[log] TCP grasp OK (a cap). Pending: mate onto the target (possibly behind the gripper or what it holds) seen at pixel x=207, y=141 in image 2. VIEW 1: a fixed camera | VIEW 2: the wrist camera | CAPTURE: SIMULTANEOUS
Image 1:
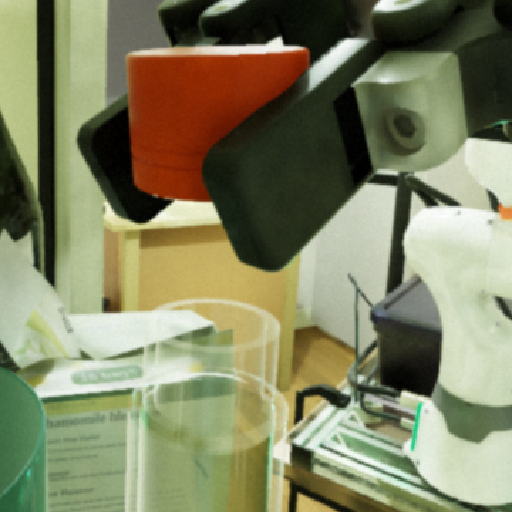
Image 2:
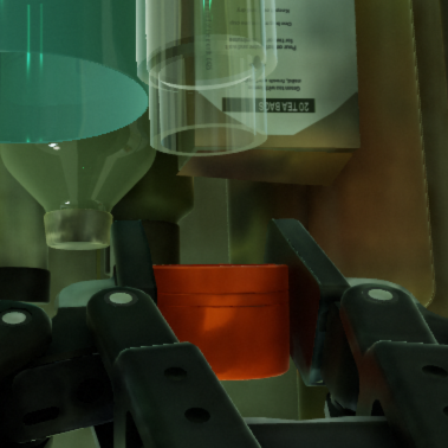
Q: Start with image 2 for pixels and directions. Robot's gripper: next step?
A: Swing the cap's tail end 7° toward the camera, pivoting on its leading end. Then slide it straight on.
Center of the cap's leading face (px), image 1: (221, 177)
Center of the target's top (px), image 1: (212, 322)
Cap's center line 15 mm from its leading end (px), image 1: (219, 94)
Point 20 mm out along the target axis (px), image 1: (217, 221)
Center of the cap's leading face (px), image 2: (212, 265)
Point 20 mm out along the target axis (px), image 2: (210, 228)
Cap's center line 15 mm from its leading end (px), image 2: (214, 334)
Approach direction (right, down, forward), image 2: [0.00, -0.99, 0.16]
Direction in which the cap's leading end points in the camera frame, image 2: [-0.01, -1.00, 0.04]
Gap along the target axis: 28.2 mm
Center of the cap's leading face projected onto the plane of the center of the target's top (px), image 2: (209, 140)
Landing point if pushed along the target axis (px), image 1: (214, 322)
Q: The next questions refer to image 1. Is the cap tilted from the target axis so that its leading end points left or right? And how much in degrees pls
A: 5° right
